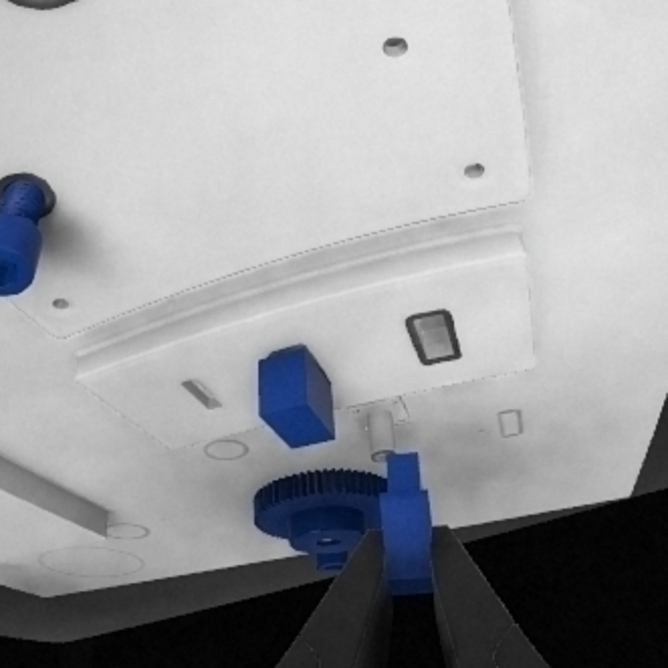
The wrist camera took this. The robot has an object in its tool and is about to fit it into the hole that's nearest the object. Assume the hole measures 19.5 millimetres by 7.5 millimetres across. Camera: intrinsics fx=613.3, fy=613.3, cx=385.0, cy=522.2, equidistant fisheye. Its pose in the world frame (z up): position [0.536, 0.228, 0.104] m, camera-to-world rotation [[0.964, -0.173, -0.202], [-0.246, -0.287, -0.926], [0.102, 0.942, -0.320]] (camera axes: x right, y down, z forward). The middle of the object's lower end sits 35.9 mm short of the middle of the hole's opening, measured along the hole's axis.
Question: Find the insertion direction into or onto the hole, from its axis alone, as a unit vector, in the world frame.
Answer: [0.00, 0.00, -1.00]

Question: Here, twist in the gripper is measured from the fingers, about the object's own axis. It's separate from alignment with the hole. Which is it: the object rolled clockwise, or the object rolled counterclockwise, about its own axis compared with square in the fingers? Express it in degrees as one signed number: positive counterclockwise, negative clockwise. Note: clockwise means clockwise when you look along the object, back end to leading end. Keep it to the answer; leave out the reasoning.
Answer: 1

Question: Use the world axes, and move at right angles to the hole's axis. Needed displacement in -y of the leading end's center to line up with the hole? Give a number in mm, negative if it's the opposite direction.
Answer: 2.3

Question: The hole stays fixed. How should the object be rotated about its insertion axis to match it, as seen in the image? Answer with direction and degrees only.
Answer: counterclockwise 8 degrees

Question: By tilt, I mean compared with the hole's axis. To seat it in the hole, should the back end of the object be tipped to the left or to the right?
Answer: right

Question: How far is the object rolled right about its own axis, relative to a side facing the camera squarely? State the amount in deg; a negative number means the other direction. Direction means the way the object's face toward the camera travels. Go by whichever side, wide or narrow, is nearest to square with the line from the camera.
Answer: -3

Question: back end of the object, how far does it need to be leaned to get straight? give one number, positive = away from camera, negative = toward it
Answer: +7°

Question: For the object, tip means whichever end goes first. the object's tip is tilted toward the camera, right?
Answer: no

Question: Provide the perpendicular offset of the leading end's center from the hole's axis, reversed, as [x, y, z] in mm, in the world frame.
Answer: [11.3, -2.3, 0.0]

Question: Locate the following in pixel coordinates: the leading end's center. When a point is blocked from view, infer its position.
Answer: (405, 474)

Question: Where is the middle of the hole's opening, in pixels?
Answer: (434, 339)

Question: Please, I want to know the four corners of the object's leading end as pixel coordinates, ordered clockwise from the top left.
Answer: (386, 454), (418, 452), (423, 492), (395, 494)

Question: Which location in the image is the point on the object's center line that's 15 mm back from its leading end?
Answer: (409, 536)

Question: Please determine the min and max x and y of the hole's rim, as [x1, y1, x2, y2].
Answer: [412, 313, 455, 362]

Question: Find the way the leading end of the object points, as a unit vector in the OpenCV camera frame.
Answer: [-0.03, -0.90, 0.43]

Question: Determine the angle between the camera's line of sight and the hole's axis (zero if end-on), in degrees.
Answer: 55

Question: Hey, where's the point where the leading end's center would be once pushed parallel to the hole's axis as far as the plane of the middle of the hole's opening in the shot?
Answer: (389, 343)

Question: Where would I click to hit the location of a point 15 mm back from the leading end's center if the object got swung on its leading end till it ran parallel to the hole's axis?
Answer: (413, 538)

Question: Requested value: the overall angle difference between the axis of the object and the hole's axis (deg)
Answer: 8
